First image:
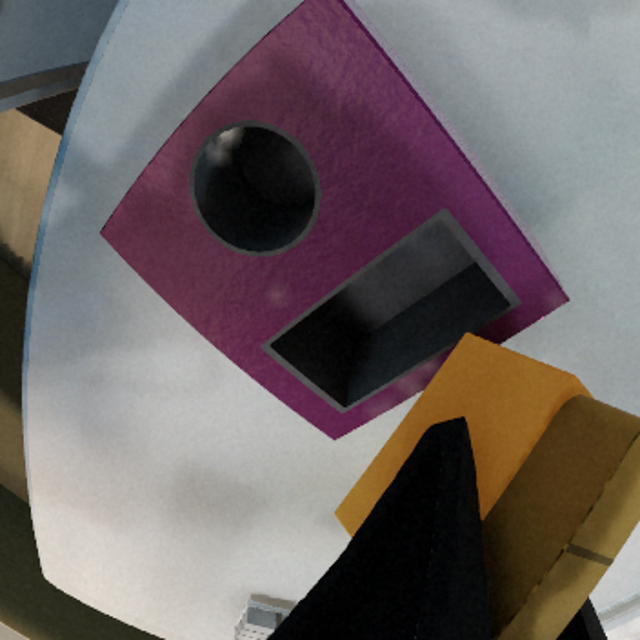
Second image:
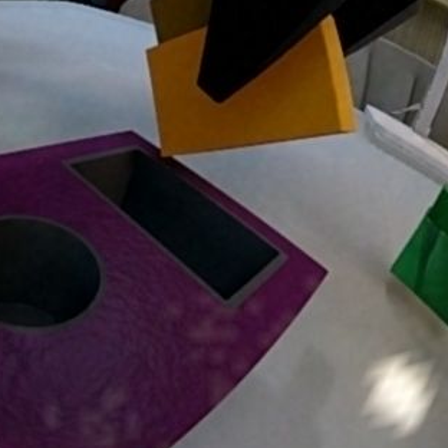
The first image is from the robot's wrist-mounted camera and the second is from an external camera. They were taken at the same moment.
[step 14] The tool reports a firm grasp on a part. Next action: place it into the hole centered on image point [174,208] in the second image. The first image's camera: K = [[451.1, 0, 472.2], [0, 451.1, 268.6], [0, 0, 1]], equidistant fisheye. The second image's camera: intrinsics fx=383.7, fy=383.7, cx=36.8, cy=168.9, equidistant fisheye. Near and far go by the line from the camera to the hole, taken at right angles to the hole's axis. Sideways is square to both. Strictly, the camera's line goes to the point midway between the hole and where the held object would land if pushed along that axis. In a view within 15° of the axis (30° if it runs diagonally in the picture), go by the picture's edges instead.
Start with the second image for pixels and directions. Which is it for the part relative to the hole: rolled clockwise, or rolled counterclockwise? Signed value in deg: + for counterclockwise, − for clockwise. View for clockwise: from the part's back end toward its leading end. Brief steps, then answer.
Across its leading end, its midline runs from [185, 154] to [350, 131]
Matched to the hole, that would run from [186, 154] to [350, 131]
So it's rolled about 1° counterclockwise
=> 1
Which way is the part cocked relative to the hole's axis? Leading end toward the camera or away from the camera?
toward
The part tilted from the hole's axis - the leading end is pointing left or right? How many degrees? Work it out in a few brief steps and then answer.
Leading end at [260, 144]
10 mm back along its center line: [256, 113]
If it were straight, that would be at [271, 116]
The difference has a component of 14.9 px left
At about 3.02 px/mm, that's 14.9 / 3.02 = 4.9 mm
Its back end leans asin(4.9 / 10) = 29° that way, so its leading end points right
=> 29° right
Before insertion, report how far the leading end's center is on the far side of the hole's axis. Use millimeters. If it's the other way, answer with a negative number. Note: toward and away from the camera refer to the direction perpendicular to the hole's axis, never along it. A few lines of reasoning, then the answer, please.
The second image: leading end at [260, 144], hole at [174, 208]
The first image: leading end at [434, 446], hole at [384, 327]
Let g be the gap along the axis, d the offset away from the second image's camera, and s the offset to the right in the second image
s ≈ 17.6 mm
In the second image it looks 29.7 mm out along the axis: 0.85 g + 0.52 d - 0.05 s = 29.7
In the first image it looks 16.3 mm across the axis (right is positive): 0.93 d - 0.37 s = 16.3
Solving: g = 21.0 mm, d = 24.5 mm
=> 24.5
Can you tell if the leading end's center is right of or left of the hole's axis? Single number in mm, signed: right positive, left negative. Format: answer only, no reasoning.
17.6
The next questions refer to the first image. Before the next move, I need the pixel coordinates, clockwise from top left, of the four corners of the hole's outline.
[268, 345], [439, 217], [511, 305], [345, 408]
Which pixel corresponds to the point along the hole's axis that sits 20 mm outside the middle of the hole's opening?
[380, 375]
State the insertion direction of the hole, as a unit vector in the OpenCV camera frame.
[-0.11, -0.48, 0.87]
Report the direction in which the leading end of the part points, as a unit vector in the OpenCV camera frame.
[-0.62, -0.14, 0.77]
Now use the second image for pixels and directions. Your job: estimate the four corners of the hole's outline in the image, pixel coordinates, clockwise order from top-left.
[68, 164], [138, 148], [280, 253], [226, 301]
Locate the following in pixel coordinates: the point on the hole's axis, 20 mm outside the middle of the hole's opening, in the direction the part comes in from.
[196, 149]
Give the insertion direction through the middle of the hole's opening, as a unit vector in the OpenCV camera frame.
[-0.13, 0.84, 0.52]
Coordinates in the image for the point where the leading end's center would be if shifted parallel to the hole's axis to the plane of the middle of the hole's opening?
[238, 196]
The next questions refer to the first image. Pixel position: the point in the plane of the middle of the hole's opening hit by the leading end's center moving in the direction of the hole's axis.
[430, 396]
